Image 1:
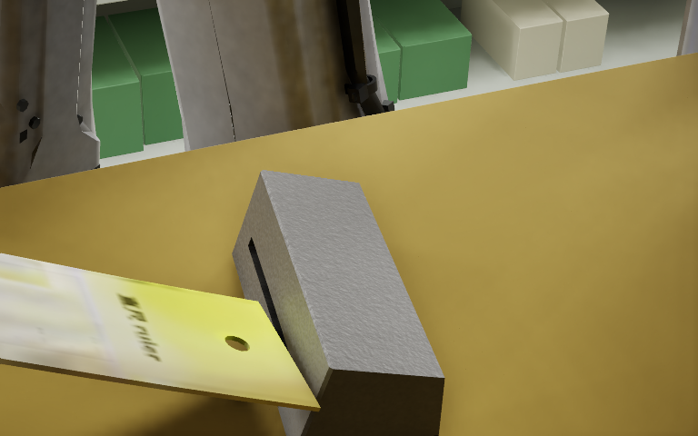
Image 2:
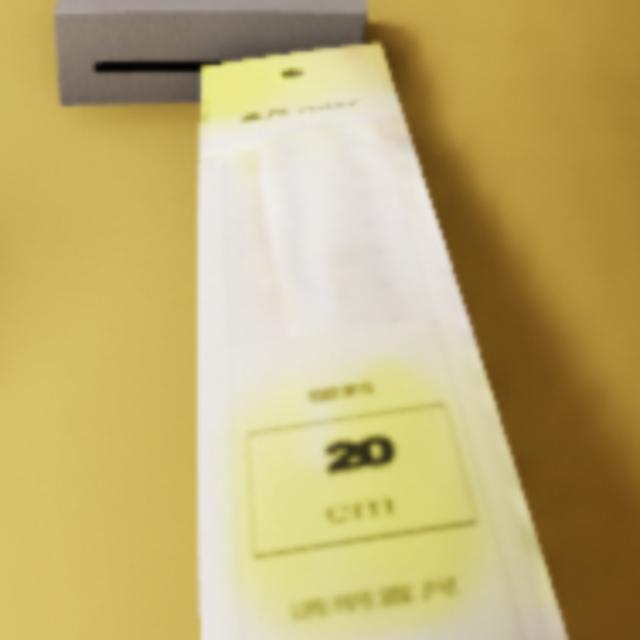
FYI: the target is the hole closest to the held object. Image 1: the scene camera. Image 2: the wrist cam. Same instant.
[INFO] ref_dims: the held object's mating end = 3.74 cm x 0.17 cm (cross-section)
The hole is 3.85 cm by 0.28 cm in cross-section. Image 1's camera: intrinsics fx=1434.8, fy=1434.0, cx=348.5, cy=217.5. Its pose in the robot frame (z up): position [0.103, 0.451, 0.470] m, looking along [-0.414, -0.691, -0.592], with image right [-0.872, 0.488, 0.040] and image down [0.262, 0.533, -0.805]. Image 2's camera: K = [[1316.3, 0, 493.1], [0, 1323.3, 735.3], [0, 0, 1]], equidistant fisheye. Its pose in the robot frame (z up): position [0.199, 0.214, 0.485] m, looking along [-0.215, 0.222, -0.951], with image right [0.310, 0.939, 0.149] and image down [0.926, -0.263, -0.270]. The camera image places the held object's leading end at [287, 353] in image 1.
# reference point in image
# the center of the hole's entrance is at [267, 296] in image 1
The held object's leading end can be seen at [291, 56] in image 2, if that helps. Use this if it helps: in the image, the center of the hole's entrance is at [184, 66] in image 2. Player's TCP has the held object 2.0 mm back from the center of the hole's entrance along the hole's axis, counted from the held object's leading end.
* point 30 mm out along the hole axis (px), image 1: [127, 282]
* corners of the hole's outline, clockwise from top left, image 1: [251, 235], [289, 352], [285, 363], [248, 246]
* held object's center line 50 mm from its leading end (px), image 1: [45, 307]
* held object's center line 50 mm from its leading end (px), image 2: [304, 147]
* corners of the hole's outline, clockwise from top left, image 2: [93, 61], [275, 61], [275, 72], [94, 73]
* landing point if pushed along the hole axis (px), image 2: [291, 51]
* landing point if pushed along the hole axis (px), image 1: [296, 354]
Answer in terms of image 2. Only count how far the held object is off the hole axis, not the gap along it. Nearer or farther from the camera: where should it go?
farther
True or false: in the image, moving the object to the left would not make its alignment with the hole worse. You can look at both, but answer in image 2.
True
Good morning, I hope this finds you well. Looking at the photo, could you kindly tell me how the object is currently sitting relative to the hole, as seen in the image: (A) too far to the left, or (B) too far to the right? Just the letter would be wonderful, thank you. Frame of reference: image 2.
B
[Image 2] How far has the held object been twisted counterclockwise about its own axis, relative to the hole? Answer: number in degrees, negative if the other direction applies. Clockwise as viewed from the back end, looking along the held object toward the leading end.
9
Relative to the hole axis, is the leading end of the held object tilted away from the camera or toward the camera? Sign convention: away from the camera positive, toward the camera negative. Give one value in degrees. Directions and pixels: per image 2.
10
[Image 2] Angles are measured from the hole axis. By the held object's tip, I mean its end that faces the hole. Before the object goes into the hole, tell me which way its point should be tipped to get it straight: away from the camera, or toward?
Toward
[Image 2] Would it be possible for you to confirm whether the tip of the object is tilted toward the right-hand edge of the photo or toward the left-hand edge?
It is tilted toward the left-hand edge.
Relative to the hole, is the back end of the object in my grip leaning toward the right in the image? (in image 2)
Yes
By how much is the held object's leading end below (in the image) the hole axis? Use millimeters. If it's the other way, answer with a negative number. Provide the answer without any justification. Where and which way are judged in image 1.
11.1
